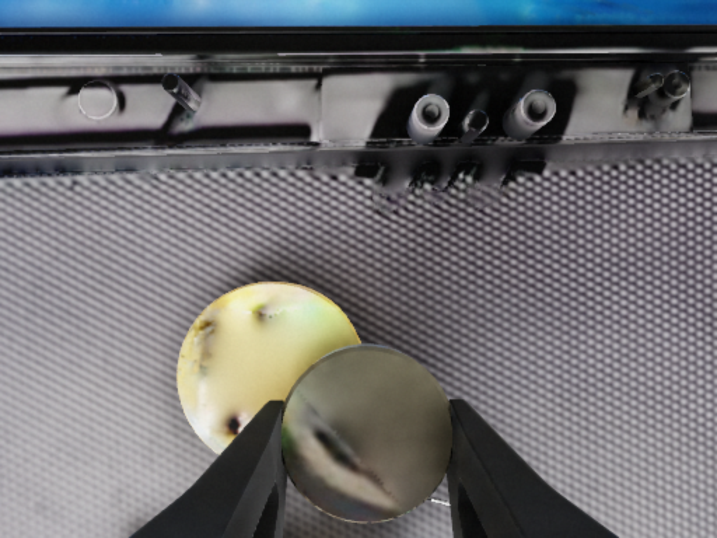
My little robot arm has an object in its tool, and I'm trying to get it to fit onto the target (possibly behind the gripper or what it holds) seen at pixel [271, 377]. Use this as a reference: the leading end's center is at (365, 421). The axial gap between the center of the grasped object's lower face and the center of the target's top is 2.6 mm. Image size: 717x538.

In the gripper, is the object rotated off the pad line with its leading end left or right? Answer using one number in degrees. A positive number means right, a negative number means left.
0

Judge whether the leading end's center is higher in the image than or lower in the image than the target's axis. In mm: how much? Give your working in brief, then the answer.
Leading end at (365, 421), target at (271, 377)
Gap along the axis ≈ 2.6 mm
Pushed straight on, it lands at (365, 417)
Its miss has a component of 39.8 px down in the image
Scale that way ≈ 4.87 px/mm
Offset = 39.8 / 4.87 = 8.2 mm
Answer: Lower, 8.2 mm
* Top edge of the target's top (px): (271, 281)
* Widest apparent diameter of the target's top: 193 px
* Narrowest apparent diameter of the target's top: 189 px
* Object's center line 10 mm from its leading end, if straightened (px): (366, 437)
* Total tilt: 1 degree
